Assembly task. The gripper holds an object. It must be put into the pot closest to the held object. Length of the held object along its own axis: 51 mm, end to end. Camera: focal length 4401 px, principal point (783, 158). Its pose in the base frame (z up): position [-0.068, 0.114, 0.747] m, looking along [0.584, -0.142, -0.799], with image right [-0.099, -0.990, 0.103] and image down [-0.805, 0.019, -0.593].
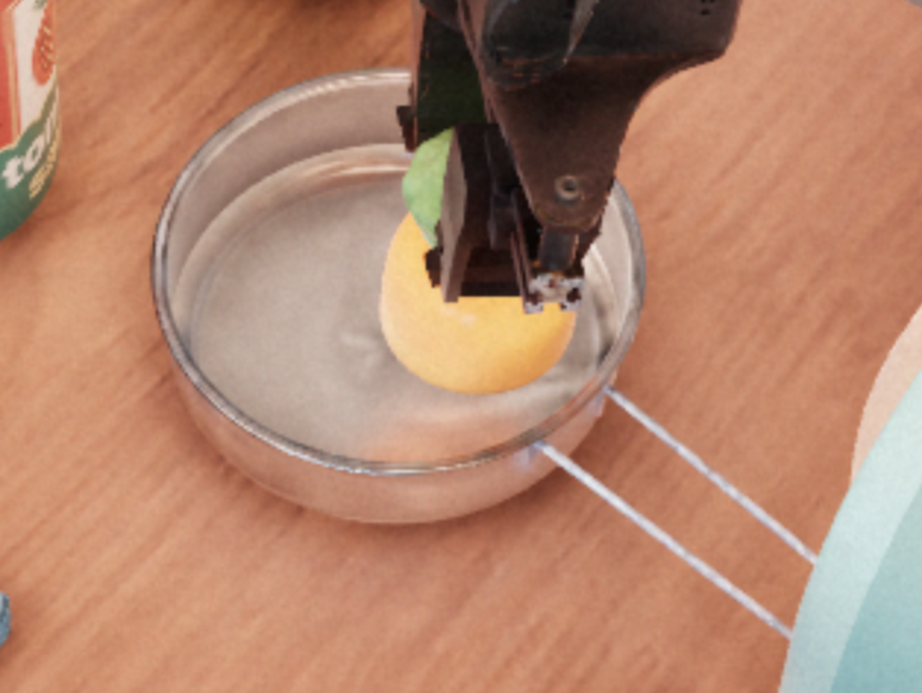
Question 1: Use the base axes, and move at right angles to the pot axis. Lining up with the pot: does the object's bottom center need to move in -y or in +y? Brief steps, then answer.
Move right ≈ -15.8 mm, along [-0.11, -0.99, 0.00]
Move away from the camera ≈ 16.0 mm, along [0.99, -0.11, 0.00]
y: -15.8 × -0.99 + 16.0 × -0.11 = 13.9 mm
Answer: +y
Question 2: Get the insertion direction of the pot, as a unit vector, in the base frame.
[0.00, 0.00, -1.00]
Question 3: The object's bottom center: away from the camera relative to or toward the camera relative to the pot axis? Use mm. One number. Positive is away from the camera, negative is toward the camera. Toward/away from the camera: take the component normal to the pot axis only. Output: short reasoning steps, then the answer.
Bottom at (477, 317), pot at (400, 262)
Gap along the axis ≈ 5.8 mm
Pushed straight in, it lands at (475, 334)
Its miss has a component of 66.6 px toward the camera
Scale that way ≈ 4.17 px/mm
Offset = 66.6 / 4.17 = 16.0 mm
Answer: -16.0
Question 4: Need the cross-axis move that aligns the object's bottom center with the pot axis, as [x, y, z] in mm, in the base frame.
[17.6, 14.0, 0.0]
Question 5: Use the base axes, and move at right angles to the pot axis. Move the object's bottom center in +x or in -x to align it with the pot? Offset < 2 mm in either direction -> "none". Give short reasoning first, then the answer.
Move right ≈ -15.8 mm, along [-0.11, -0.99, 0.00]
Move away from the camera ≈ 16.0 mm, along [0.99, -0.11, 0.00]
x: -15.8 × -0.11 + 16.0 × 0.99 = 17.6 mm
Answer: +x
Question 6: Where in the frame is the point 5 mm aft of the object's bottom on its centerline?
(479, 302)
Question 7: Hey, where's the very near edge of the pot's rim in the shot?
(384, 461)
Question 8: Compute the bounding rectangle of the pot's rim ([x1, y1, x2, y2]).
[165, 76, 632, 459]
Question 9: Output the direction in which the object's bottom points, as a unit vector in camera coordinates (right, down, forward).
[-0.14, 0.61, 0.78]
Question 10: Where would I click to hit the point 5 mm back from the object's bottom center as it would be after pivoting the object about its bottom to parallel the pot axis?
(478, 302)
